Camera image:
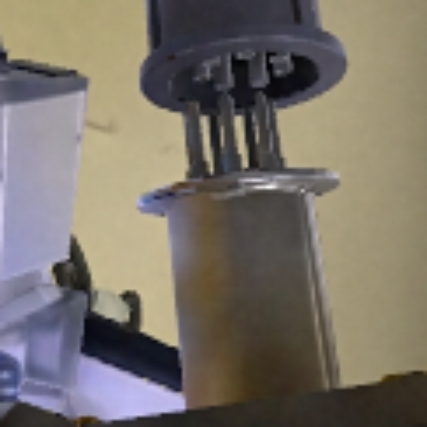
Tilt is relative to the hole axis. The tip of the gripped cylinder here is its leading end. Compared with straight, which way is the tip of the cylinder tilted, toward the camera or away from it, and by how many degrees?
Toward the camera, 6°

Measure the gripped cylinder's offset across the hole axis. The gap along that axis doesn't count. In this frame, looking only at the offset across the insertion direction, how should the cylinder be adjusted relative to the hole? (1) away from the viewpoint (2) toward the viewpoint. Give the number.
2

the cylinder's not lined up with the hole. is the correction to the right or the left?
to the right

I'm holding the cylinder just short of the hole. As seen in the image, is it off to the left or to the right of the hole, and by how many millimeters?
To the left, 2.8 mm
